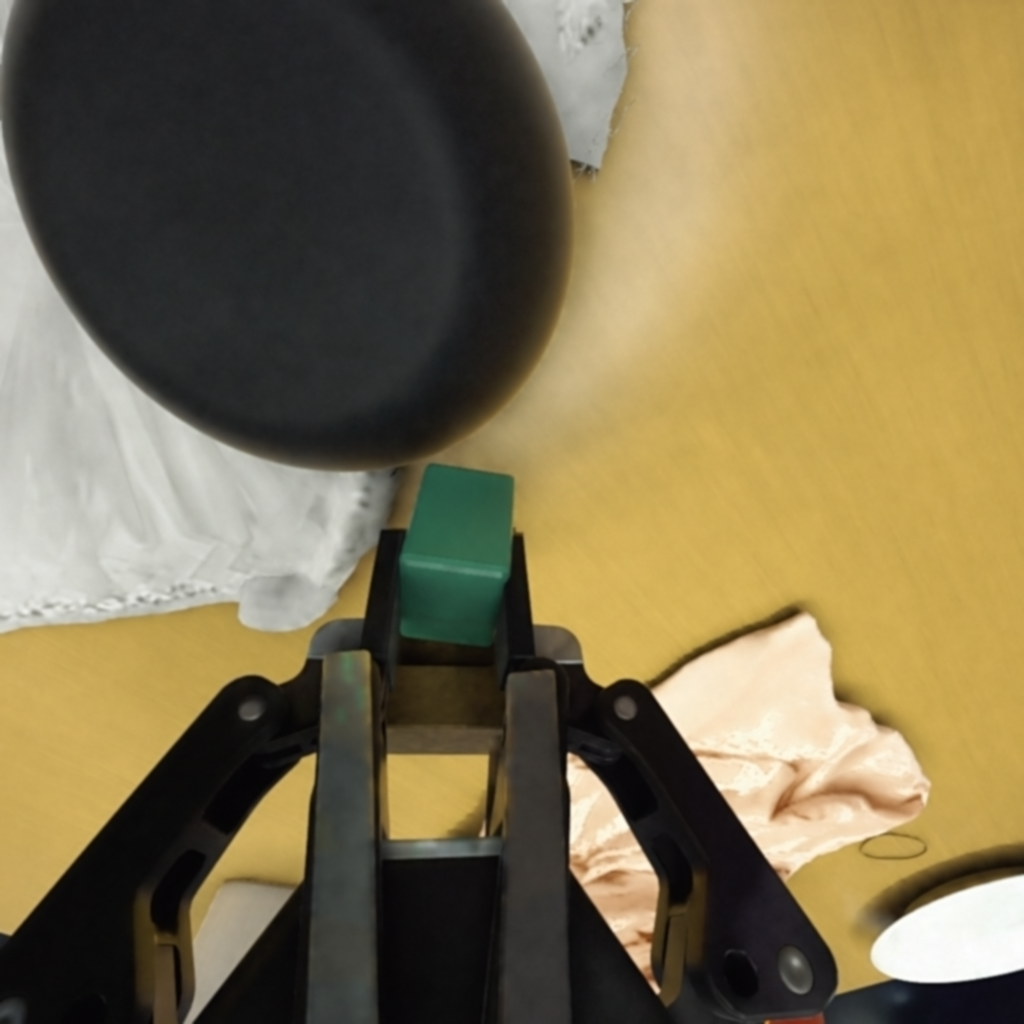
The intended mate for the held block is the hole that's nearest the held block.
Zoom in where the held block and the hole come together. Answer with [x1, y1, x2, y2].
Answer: [330, 460, 630, 760]
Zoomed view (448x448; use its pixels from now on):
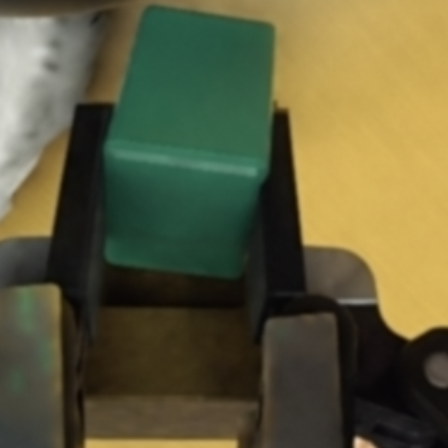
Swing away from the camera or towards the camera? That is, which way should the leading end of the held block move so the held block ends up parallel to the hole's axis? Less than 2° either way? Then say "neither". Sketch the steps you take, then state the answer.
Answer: If it were straight, the held block would be seen about 32° from end-on
It's seen about 37° from end-on
Its back end leans 37 - 32 = 5° away from the camera, so its leading end points towards the camera
So: Away
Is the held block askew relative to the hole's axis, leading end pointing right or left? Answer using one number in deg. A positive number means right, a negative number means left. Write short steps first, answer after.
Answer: Leading end at (186, 195)
30 mm back along its center line: (197, 104)
If it were straight, that would be at (182, 112)
The difference has a component of 14.9 px right
At about 5.11 px/mm, that's 14.9 / 5.11 = 2.9 mm
Its back end leans asin(2.9 / 30) = 6° that way, so its leading end points left
So: -6
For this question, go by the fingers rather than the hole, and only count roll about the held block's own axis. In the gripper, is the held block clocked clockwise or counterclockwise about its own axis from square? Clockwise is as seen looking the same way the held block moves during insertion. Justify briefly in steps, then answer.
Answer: Across its leading end, its midline runs from (123, 186) to (247, 203)
Square in the fingers, that would run from (122, 191) to (248, 198)
So it's rolled about 6° clockwise
So: Clockwise
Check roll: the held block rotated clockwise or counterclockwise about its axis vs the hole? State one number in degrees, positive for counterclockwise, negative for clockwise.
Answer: -4
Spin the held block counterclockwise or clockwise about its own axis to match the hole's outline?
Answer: Counterclockwise
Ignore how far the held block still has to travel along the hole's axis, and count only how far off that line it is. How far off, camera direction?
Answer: 1.4 mm too far from the camera.
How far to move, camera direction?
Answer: 1.4 mm toward the camera.
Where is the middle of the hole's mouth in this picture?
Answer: (176, 212)
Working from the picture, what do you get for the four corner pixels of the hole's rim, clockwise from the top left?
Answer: (116, 129), (250, 134), (248, 309), (87, 306)
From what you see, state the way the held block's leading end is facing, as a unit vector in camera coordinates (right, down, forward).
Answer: [-0.16, 0.71, 0.68]
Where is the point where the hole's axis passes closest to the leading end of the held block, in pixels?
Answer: (176, 201)
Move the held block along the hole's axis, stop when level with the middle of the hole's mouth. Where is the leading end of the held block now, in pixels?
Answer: (186, 206)
